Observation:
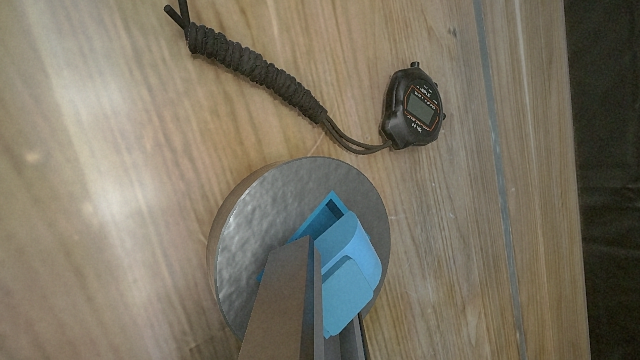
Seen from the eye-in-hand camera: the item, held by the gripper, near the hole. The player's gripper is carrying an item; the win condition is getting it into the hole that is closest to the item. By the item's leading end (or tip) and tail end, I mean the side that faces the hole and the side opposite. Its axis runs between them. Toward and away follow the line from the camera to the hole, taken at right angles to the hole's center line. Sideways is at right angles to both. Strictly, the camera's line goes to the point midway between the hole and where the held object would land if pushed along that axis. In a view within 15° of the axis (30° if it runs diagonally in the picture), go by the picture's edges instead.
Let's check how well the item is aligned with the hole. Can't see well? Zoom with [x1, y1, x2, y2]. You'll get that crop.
[200, 130, 420, 350]
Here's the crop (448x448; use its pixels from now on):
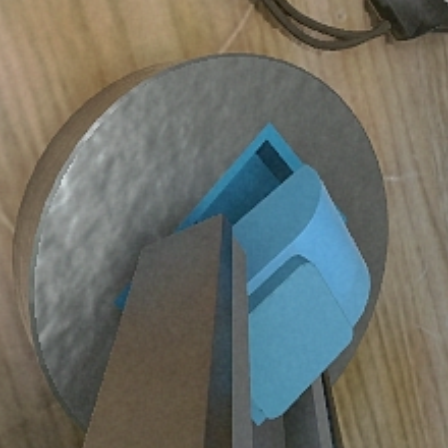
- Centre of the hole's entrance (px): (245, 255)
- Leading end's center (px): (262, 267)
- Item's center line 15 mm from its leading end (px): (296, 296)
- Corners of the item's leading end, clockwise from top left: (155, 292), (304, 163), (350, 247), (220, 373)
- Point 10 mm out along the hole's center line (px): (266, 265)
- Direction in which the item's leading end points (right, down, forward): [-0.48, -0.16, 0.86]
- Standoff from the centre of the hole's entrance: 10.5 mm
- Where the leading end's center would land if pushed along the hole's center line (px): (241, 256)
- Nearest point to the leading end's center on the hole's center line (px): (267, 266)

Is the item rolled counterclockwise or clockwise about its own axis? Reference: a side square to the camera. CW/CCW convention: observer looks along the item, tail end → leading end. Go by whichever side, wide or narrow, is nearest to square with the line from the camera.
Clockwise

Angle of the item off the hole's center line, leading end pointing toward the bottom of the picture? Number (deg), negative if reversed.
-9

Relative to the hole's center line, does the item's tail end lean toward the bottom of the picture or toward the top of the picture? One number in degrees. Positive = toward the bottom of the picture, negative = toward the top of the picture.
9

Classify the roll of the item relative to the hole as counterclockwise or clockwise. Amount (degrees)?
7° clockwise

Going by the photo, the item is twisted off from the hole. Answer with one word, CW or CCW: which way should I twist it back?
CCW

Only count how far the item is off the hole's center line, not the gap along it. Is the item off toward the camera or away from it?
toward
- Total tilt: 9°
